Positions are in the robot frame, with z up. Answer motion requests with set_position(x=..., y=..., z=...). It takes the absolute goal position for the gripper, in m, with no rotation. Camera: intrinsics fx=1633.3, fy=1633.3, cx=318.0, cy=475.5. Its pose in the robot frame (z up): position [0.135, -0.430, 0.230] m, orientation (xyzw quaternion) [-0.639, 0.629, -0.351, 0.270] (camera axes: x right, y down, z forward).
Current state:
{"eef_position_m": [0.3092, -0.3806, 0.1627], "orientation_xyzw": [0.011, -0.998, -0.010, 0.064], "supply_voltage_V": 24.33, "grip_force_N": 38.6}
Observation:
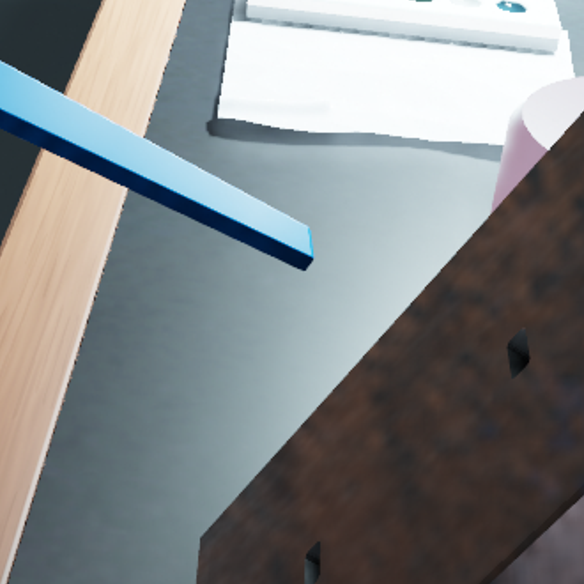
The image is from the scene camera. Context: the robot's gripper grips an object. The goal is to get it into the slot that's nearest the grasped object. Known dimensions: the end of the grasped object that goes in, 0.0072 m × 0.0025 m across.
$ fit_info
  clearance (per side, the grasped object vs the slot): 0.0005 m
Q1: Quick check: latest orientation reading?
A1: [0.011, -0.998, -0.010, 0.064]
